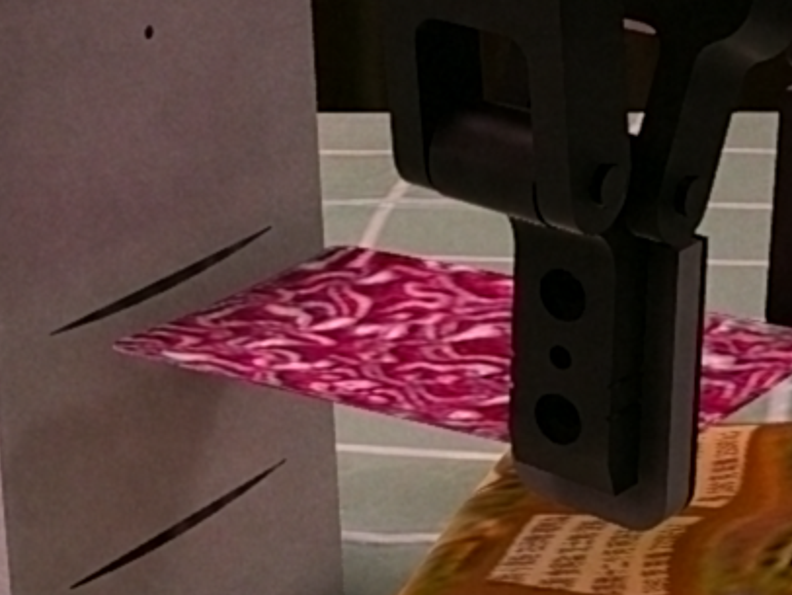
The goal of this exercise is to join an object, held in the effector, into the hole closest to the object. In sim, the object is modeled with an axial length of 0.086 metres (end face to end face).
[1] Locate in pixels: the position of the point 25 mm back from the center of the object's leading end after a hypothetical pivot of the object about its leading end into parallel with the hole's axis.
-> (362, 324)
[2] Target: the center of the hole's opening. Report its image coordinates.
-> (166, 283)
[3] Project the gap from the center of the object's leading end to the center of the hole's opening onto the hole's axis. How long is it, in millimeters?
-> 11.3 mm
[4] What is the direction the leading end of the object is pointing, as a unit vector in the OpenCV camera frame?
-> [-0.70, -0.06, 0.71]
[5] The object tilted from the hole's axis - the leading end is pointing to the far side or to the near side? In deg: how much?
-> 3 degrees to the far side
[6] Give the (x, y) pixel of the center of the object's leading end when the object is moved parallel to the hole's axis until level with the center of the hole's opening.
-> (165, 284)
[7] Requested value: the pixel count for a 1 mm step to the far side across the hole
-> 3.8
